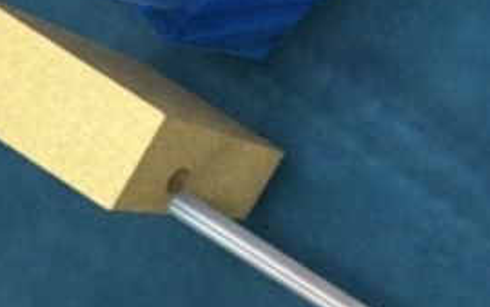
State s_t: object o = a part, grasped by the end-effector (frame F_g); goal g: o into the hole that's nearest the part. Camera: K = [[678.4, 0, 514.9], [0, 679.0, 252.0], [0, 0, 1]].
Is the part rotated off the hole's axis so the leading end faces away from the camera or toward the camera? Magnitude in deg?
Toward, 3°

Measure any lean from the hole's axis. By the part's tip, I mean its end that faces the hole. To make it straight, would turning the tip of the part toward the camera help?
No

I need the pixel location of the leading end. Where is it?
(174, 200)

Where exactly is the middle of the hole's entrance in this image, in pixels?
(177, 180)

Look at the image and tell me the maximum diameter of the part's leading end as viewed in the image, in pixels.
27 px

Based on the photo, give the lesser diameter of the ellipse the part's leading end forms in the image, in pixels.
12 px

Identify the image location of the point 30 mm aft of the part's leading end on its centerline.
(290, 273)

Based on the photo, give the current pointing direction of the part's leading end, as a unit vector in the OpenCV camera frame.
[-0.84, -0.54, 0.00]

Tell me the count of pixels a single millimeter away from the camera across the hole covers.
2.4

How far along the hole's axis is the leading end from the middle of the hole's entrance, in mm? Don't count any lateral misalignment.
2 mm

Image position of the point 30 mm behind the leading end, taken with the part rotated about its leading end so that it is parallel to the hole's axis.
(287, 273)

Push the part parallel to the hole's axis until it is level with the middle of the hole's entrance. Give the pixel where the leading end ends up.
(167, 195)

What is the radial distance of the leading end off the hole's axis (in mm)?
4 mm
